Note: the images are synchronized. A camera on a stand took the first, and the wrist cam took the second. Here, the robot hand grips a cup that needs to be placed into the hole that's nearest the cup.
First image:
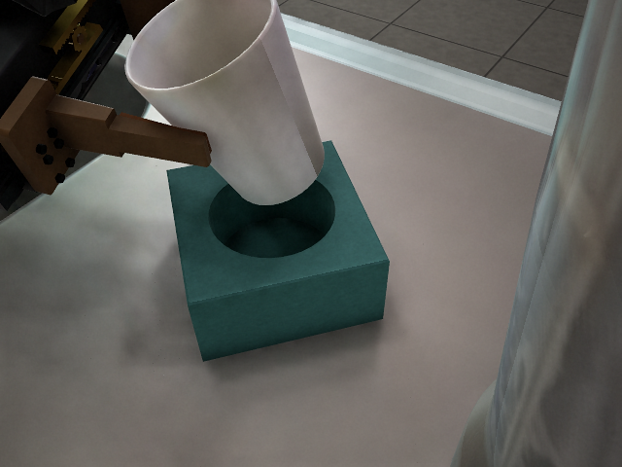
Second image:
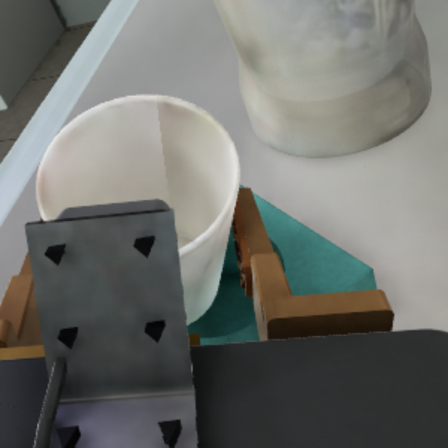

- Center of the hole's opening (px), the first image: [272, 210]
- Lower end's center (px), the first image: [279, 167]
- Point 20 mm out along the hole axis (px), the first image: [268, 176]
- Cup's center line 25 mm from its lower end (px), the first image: [256, 129]
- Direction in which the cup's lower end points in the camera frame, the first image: [0.35, 0.56, 0.75]
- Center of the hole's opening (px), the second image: [214, 276]
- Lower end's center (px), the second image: [164, 277]
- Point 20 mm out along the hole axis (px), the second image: [199, 244]
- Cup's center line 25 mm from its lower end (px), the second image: [156, 249]
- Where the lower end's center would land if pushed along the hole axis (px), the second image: [172, 291]
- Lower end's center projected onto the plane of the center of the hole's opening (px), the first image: [280, 183]
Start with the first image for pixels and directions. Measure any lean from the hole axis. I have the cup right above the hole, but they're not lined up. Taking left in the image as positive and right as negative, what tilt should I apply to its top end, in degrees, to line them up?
-20°
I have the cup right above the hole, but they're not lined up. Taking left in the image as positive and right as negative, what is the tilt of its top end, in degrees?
20°
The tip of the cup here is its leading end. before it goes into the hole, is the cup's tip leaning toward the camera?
no
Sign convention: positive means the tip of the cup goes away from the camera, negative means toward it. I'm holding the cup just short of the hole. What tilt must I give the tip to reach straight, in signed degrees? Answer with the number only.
-5
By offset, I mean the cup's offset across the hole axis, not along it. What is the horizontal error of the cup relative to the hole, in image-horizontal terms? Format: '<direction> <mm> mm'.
right 5.0 mm
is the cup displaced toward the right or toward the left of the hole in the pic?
toward the right
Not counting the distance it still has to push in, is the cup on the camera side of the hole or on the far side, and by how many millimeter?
On the far side, 17.9 mm.
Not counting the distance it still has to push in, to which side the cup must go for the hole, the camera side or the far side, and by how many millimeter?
To the camera side, 17.9 mm.
